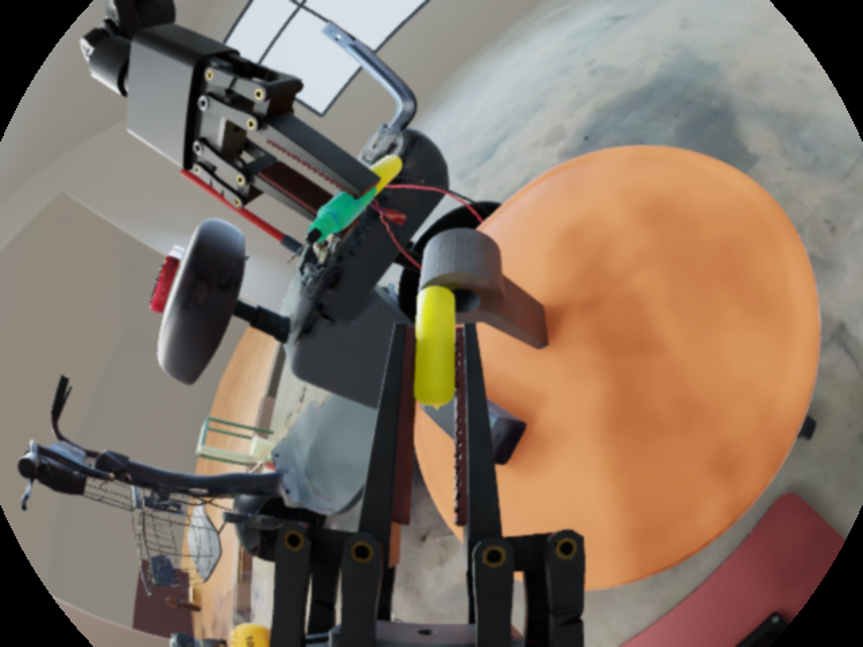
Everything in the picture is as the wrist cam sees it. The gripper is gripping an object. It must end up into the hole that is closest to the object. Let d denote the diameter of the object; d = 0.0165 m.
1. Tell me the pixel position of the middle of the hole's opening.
(460, 301)

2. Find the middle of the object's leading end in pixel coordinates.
(436, 297)

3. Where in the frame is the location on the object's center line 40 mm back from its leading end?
(434, 380)

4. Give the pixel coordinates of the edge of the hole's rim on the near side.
(462, 288)

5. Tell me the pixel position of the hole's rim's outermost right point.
(480, 302)

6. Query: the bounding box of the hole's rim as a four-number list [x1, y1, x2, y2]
[441, 288, 480, 312]

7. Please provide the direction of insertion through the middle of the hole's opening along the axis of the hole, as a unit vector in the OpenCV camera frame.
[0.09, -0.83, 0.55]

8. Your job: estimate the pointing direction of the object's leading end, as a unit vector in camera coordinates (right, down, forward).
[0.03, -0.84, 0.55]

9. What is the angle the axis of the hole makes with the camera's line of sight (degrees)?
52 degrees

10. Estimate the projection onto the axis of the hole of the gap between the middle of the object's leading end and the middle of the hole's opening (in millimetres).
3.2 mm

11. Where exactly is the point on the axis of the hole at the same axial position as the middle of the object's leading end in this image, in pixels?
(460, 306)

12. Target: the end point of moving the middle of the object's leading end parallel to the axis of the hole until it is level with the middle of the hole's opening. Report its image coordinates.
(436, 291)

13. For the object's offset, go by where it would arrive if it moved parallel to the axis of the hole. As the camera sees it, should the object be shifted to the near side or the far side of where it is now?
the far side

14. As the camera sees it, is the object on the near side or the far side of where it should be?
the near side

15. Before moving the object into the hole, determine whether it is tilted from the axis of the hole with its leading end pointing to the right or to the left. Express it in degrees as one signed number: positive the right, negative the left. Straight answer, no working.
-3

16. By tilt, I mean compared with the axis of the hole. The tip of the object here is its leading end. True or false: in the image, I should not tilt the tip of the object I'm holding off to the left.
True

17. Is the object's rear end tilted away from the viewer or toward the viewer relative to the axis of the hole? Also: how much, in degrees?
0 degrees

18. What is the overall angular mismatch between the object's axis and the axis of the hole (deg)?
3 degrees

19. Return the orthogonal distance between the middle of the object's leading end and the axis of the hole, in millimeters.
12.8 mm
